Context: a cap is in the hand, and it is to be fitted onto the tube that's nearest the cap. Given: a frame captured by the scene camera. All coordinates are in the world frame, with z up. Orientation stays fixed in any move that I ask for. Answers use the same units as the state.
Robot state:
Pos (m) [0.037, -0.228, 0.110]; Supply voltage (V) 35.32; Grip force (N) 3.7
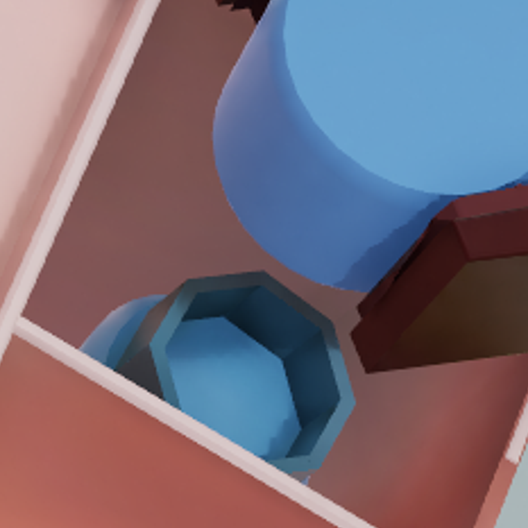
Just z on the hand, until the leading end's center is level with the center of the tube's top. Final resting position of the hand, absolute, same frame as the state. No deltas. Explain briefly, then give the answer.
Now at [0.037, -0.228, 0.110]
Move by [0.000, 0.000, -0.027]
x: 0.037 + 0.000 = 0.037
y: -0.228 + 0.000 = -0.228
z: 0.110 - 0.027 = 0.083
Answer: [0.037, -0.228, 0.083]
